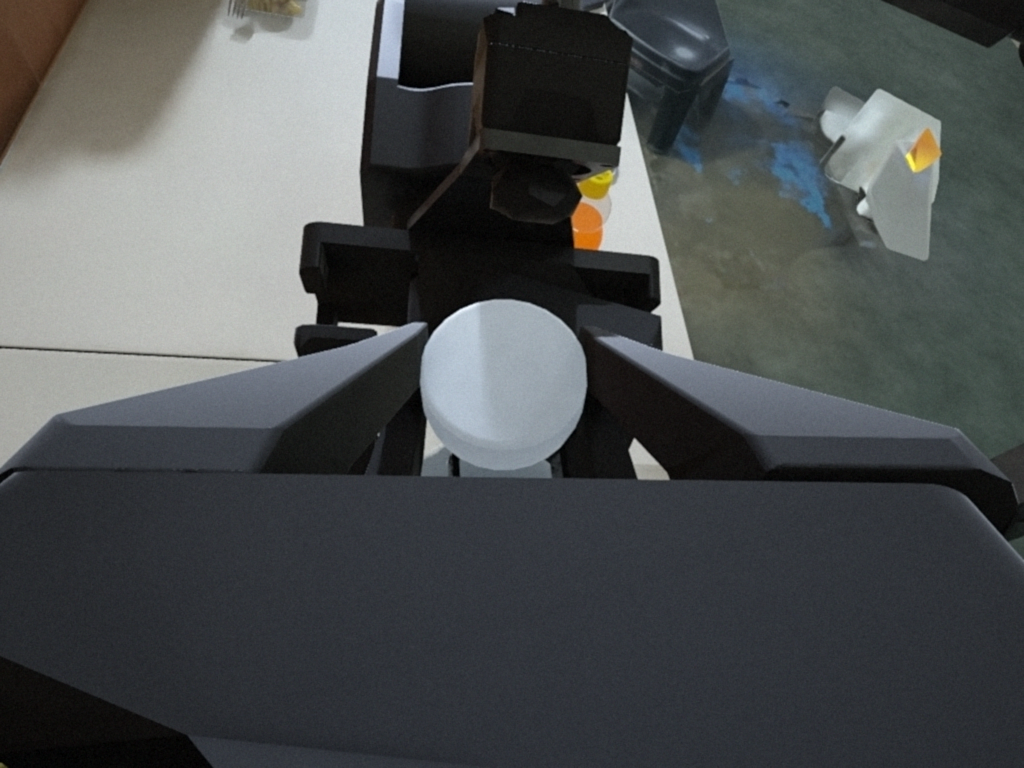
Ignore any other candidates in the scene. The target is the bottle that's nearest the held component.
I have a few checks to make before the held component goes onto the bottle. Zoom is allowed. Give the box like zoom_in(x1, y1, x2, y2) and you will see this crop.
zoom_in(380, 290, 670, 580)
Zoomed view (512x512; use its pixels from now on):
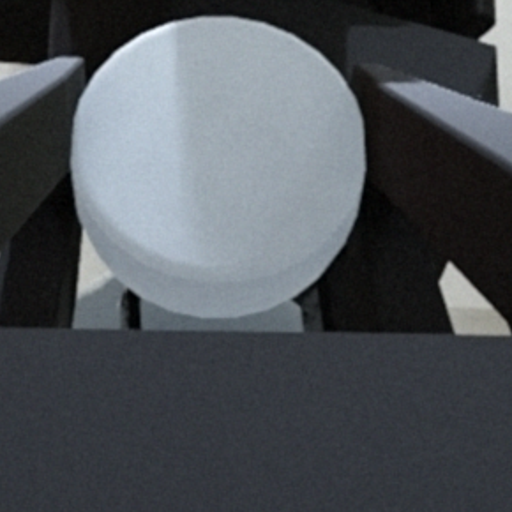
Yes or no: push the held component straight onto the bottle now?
No. Tilt the held component's top 6 degrees right and 9 degrees to the far side, pivoting on its leading end. Move the held component 6.9 mm right and 8.4 mm to the near side. Then push it straight on.
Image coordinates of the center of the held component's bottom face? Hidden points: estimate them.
x=216, y=187
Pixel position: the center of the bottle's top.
x=232, y=314
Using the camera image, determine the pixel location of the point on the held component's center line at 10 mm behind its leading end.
x=219, y=146
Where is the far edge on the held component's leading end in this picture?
x=262, y=75
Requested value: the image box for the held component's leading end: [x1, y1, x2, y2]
[79, 68, 353, 319]
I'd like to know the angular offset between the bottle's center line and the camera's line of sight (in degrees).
26 degrees
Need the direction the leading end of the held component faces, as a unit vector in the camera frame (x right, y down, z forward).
[-0.04, 0.43, 0.90]
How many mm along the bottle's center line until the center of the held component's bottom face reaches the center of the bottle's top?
10.1 mm
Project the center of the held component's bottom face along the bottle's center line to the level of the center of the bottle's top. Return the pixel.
x=201, y=230
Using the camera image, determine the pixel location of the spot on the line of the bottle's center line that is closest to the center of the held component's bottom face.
x=250, y=275
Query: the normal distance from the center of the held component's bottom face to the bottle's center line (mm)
10.9 mm
